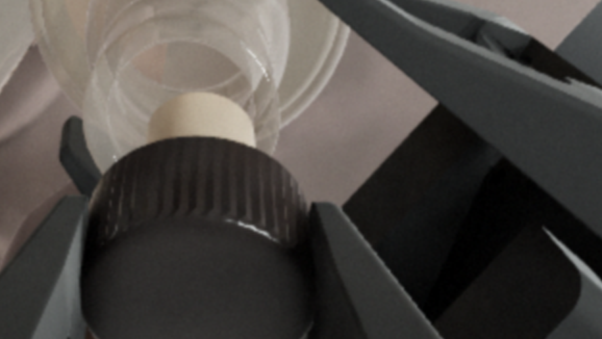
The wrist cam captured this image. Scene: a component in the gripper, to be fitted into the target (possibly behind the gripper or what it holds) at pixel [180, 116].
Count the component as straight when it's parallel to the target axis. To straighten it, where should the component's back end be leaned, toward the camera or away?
It should be leaned toward the camera.
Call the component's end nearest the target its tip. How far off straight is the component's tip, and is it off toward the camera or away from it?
23.8°, toward the camera
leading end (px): (200, 129)
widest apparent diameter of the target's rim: 153 px
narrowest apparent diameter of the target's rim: 150 px
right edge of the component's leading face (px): (253, 132)
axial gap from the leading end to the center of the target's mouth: 5.2 mm
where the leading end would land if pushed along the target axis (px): (200, 116)
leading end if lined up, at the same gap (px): (179, 129)
